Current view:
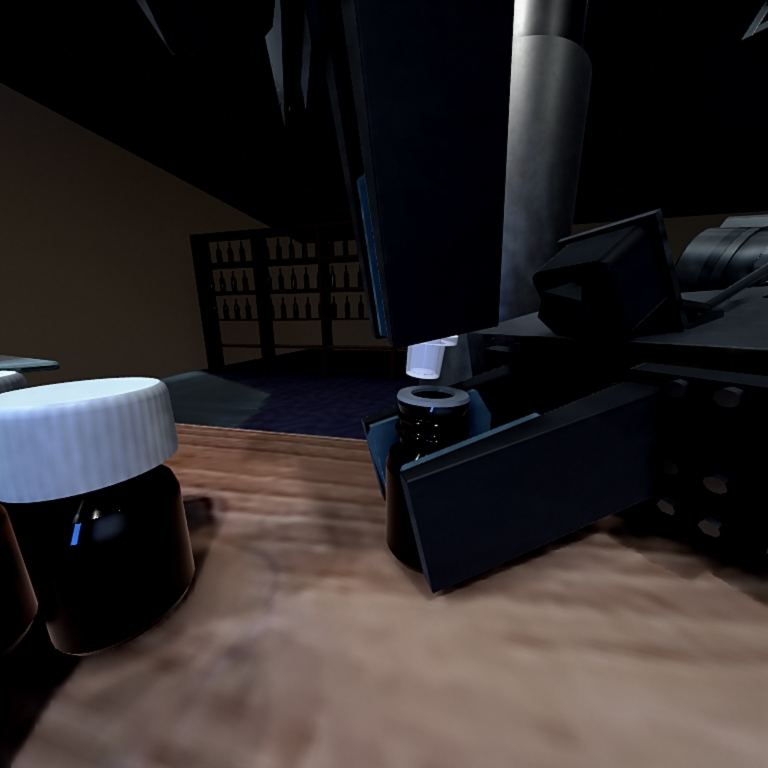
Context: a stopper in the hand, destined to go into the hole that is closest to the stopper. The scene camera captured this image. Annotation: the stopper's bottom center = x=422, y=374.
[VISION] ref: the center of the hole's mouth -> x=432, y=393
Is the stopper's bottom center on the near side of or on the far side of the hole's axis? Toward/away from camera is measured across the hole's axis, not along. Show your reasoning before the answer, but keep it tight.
Bottom at x=422, y=374, hole at x=432, y=393
Gap along the axis ≈ 3.1 mm
Pushed straight in, it lands at x=422, y=384
Its miss has a component of 7.8 px to the far side
Scale that way ≈ 0.81 px/mm
Offset = 7.8 / 0.81 = 9.6 mm
Answer: far side
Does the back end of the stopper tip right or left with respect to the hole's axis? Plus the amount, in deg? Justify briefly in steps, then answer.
Bottom at x=422, y=374
10 mm back along its center line: x=427, y=341
If it were straight, that would be at x=423, y=340
The difference has a component of 3.6 px right
At about 3.49 px/mm, that's 3.6 / 3.49 = 1.0 mm
Its back end leans asin(1.0 / 10) = 6° that way, so its bottom points left
Answer: right, 6 deg
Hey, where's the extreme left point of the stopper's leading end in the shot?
x=405, y=372
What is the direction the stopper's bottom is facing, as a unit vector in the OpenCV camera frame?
[-0.09, 0.96, 0.28]
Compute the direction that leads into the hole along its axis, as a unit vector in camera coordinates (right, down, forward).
[0.00, 0.98, 0.22]
